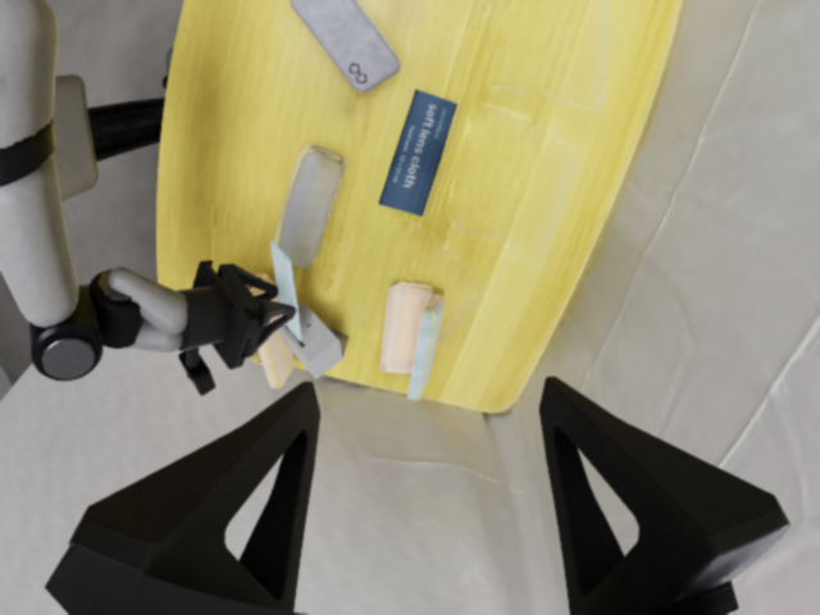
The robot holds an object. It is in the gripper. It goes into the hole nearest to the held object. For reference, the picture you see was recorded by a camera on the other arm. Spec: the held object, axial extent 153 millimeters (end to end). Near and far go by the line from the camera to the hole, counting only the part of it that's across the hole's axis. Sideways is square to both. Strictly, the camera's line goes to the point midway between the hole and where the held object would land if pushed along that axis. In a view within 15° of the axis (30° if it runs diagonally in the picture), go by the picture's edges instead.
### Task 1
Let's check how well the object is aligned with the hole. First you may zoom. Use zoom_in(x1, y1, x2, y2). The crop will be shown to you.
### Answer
zoom_in(220, 230, 350, 360)
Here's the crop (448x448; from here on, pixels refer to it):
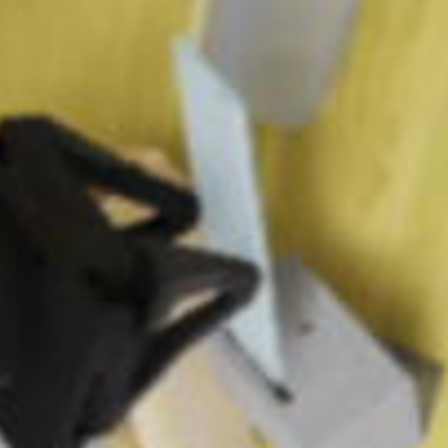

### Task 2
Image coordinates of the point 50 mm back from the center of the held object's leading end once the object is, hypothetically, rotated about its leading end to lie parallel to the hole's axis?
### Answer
[223, 275]

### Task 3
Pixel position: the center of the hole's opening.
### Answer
[256, 365]

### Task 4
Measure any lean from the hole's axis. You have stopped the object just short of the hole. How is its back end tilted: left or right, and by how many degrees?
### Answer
Right, 5.4°

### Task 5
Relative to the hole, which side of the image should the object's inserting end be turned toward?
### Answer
Right

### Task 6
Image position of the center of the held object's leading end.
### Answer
[248, 345]

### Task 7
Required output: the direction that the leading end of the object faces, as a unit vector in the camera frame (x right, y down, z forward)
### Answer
[-0.16, 0.58, 0.80]

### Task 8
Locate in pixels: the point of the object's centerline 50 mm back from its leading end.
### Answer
[235, 270]

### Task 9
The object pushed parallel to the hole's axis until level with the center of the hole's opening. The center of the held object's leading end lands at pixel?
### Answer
[254, 362]
